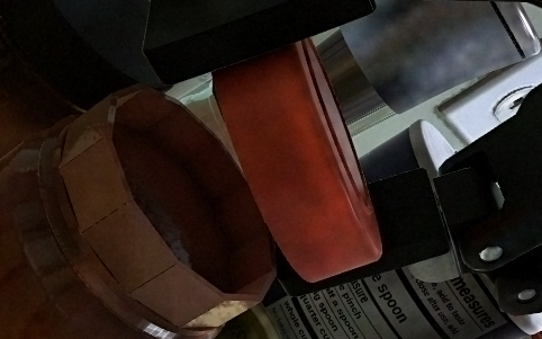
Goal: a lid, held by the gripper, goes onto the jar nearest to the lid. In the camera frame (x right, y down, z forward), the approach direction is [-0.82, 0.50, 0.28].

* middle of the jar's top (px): (200,190)
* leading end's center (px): (266,149)
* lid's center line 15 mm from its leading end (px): (337,122)
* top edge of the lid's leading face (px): (213,14)
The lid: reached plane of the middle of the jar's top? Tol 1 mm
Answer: no
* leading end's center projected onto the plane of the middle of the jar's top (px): (210,185)
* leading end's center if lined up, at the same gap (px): (258,153)
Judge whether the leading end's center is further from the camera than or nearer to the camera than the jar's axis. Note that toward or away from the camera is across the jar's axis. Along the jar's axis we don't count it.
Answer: further
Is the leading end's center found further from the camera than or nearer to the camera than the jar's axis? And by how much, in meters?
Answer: further, 0.005 m
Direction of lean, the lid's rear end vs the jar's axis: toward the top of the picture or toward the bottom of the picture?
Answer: down
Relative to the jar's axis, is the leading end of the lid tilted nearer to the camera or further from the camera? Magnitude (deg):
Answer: nearer, 9 degrees
